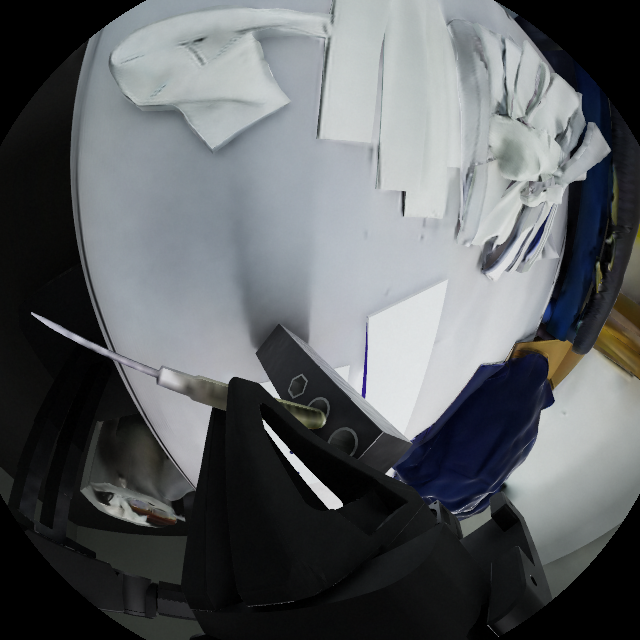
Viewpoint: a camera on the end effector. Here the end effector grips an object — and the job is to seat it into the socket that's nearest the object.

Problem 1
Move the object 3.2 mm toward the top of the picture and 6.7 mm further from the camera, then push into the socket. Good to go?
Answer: No. Swing the object's back end 7° toward the top of the picture and 4° further from the camera, pivoting on its leading end. Then make that move, and guide it straight in.
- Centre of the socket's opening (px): (316, 411)
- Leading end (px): (321, 420)
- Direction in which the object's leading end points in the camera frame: [0.63, 0.41, 0.66]
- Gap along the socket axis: 1.1 mm
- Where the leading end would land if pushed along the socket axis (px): (322, 420)
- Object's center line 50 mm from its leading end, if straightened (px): (246, 385)
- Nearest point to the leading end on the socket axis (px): (315, 411)
